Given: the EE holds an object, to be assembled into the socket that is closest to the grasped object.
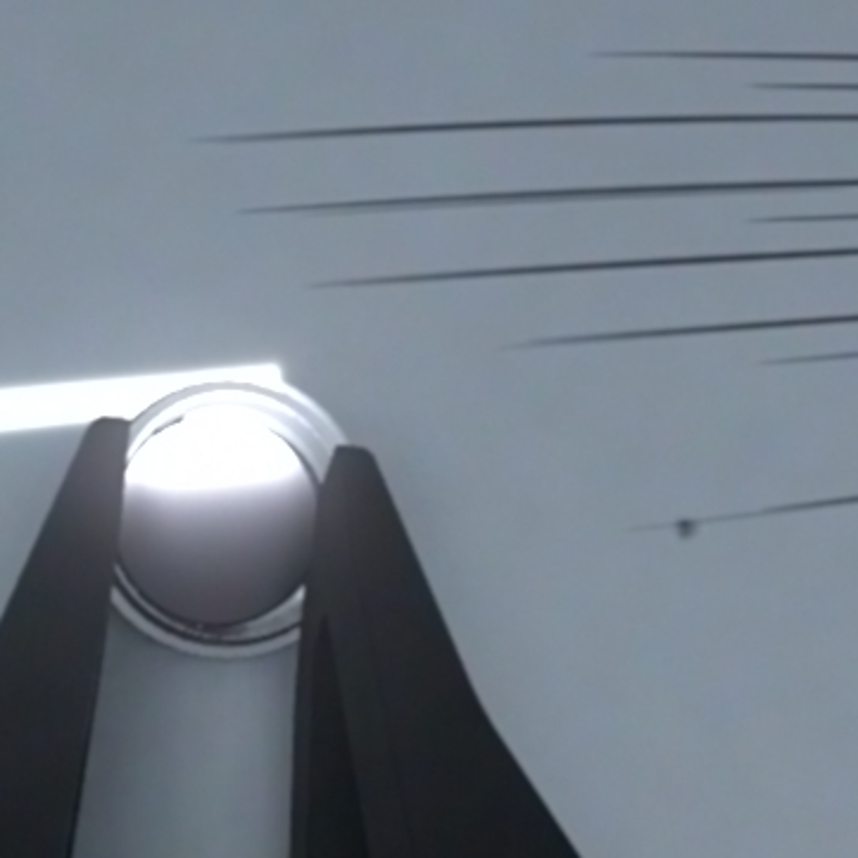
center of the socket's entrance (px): (232,508)
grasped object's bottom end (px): (214,523)
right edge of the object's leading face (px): (317,524)
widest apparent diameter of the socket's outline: 228 px
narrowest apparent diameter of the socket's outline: 222 px
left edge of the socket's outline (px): (118,507)
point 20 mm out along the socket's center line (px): (256,490)
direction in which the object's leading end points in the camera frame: [-0.13, 0.12, 0.98]
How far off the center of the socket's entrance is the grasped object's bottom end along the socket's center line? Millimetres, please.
Unclear from nearly end-on: roughly 0 to 14 mm. A look from the side would settle it.
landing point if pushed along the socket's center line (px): (211,525)
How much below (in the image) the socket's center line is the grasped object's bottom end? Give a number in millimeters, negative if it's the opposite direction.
1.7
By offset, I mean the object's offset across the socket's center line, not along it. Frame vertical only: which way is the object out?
Toward the bottom
